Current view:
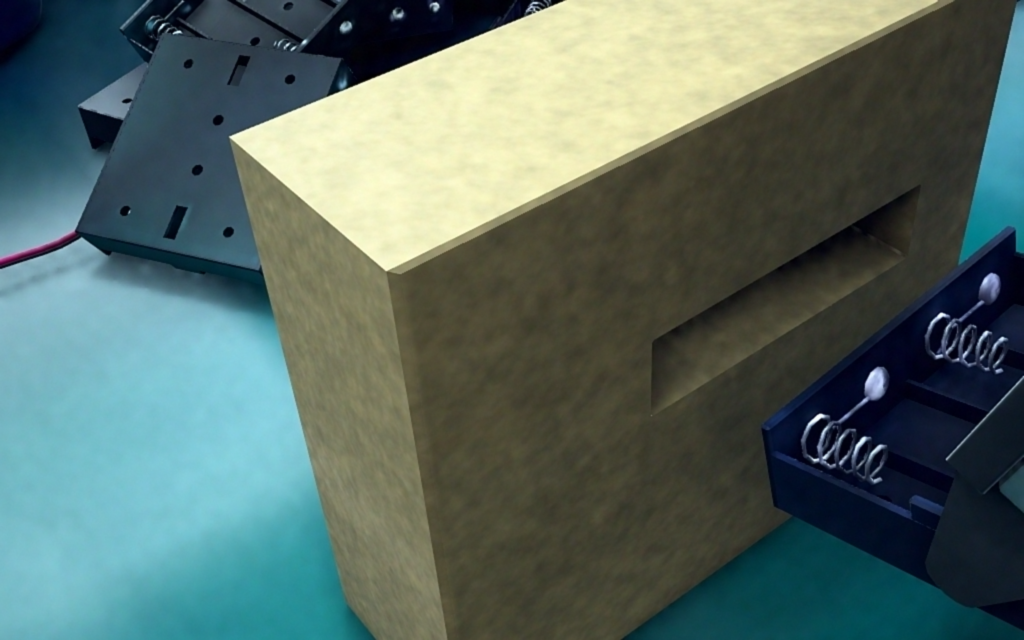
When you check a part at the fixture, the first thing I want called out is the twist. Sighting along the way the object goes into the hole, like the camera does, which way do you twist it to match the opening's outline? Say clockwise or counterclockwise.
clockwise

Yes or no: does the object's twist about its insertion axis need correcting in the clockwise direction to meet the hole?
Yes

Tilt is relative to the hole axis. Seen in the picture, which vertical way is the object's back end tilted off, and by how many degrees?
Up, 11°

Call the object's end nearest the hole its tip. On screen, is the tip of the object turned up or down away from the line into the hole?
down

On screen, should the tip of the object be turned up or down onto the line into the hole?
up

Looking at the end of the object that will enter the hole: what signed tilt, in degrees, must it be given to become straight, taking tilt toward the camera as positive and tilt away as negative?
7°

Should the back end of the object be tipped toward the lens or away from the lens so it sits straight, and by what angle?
Away from the lens, 7°
